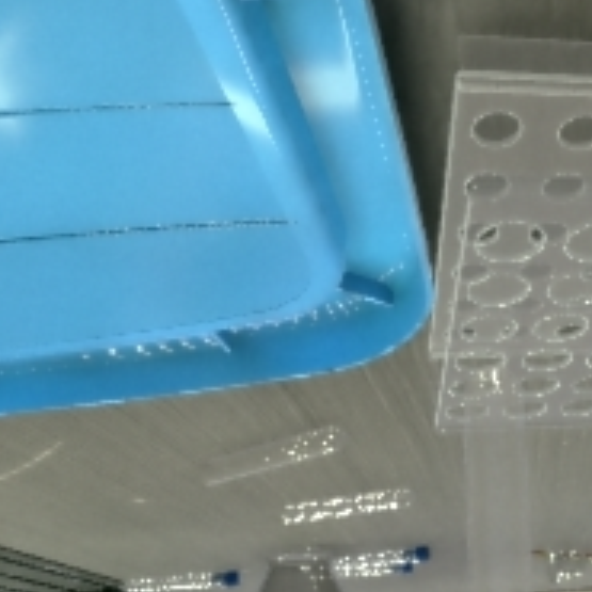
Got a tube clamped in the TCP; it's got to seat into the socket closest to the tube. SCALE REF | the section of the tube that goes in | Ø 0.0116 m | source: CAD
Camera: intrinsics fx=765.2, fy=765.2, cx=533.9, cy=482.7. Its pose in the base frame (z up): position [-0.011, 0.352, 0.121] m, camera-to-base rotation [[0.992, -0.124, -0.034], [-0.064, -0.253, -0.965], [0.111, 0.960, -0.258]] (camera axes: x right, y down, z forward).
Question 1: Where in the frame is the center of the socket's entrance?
[510, 243]
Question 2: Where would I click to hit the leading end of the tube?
[492, 365]
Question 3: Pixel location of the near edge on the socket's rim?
[509, 223]
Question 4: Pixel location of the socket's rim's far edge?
[511, 262]
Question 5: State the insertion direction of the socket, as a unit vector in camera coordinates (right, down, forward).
[-0.11, -0.96, 0.26]
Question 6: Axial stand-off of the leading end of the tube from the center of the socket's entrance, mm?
26 mm
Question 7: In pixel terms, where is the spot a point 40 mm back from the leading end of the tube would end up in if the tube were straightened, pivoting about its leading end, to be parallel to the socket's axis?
[513, 569]
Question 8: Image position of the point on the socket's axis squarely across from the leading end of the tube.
[524, 361]
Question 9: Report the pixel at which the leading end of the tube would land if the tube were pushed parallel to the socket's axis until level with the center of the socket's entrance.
[479, 247]
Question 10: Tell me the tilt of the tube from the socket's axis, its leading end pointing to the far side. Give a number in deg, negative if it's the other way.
-10
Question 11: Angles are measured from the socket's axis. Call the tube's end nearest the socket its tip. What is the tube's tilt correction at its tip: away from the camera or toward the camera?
The tip needs 10° away from the camera.
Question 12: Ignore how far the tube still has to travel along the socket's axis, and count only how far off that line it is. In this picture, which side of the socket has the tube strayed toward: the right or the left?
It has strayed toward the left.
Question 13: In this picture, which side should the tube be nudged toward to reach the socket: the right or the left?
It should be nudged toward the right.
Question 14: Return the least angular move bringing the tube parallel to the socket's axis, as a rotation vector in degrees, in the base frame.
[-10, 4, 0]
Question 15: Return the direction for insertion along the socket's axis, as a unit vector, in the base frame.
[0.00, 0.00, -1.00]
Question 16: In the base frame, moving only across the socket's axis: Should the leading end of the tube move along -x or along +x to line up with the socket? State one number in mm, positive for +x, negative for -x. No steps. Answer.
6
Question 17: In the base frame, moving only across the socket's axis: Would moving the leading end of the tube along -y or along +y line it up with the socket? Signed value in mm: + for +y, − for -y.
0
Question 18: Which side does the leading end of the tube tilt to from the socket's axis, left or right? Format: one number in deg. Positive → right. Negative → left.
4
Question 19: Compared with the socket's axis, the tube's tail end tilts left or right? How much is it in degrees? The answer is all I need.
Left, 4 degrees
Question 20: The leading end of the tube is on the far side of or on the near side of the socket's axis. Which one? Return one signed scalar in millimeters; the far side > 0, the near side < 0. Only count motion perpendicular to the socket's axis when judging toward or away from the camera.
0
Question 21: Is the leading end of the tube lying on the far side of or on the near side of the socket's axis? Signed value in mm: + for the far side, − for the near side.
0
